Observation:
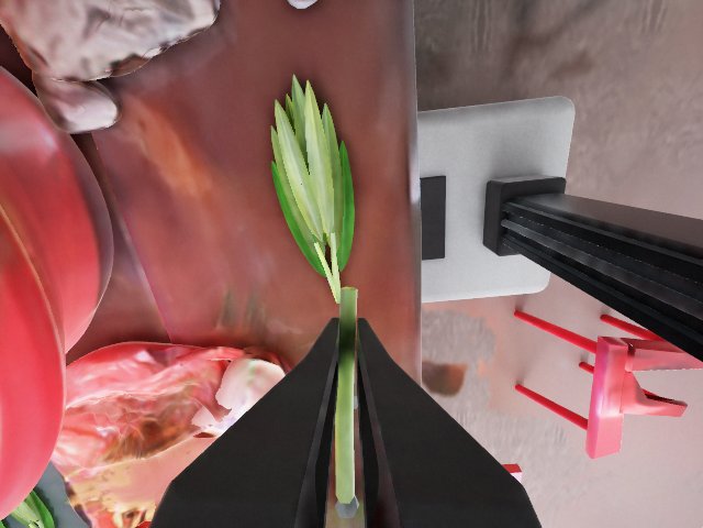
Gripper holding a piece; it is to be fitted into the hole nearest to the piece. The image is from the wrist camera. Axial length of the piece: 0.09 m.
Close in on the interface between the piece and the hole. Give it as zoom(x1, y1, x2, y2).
zoom(300, 418, 410, 528)
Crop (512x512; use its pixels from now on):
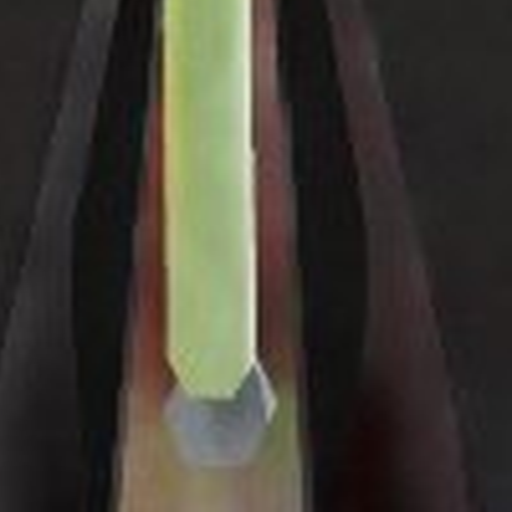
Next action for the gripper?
Tilt the piece's rear end 12.6 degrees left and 8.9 degrees to the near side, pivoting on its leading end. Then slide it straight in.
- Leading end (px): (211, 360)
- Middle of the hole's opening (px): (220, 406)
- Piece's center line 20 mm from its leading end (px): (214, 166)
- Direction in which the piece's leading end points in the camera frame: [-0.02, 0.99, 0.16]
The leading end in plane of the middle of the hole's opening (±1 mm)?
No
